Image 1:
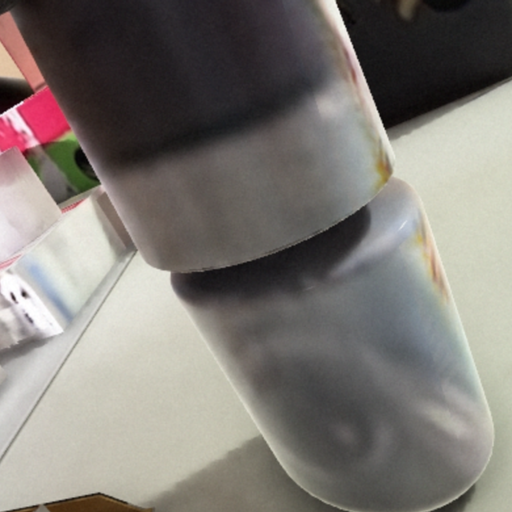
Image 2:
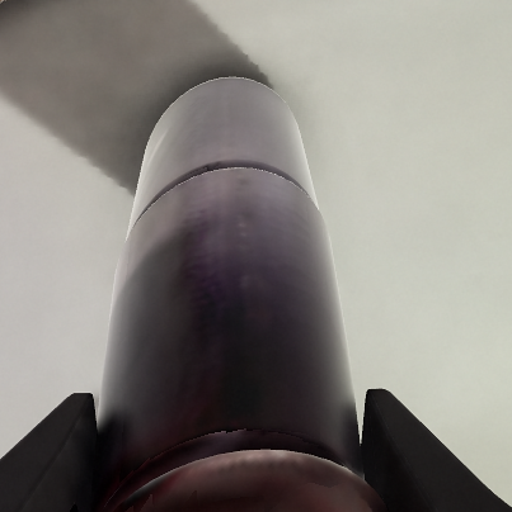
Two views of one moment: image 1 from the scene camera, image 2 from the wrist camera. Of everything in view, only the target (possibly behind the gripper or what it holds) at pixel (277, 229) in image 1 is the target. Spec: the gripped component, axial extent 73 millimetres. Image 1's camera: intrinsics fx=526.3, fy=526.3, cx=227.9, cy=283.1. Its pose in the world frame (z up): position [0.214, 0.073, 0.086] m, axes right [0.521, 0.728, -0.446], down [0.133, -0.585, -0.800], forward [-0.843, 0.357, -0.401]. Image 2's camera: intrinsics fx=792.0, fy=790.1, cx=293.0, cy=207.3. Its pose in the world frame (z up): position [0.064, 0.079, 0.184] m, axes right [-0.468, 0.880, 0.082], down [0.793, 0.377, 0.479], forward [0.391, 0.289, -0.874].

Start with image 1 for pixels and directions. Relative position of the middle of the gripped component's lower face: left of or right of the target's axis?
left

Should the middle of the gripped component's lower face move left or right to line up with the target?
right

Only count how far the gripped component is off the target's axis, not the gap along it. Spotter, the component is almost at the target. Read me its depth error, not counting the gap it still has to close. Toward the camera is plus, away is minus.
-1 mm

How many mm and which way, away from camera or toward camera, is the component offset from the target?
1 mm away from the camera.

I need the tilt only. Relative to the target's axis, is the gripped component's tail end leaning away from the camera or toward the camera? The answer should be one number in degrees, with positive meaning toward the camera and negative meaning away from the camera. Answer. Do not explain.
0
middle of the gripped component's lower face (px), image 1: [255, 204]
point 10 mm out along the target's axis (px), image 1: [252, 177]
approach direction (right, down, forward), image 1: [0.45, 0.80, 0.40]
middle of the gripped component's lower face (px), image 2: [223, 282]
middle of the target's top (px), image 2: [223, 274]
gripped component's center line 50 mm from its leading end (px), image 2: [226, 495]
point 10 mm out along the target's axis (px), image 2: [223, 304]
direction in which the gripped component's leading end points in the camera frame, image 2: [-0.09, -0.49, 0.87]
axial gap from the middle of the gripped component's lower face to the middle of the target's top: 5 mm
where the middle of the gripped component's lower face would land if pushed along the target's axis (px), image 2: [223, 266]
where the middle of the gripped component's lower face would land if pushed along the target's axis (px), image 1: [268, 231]
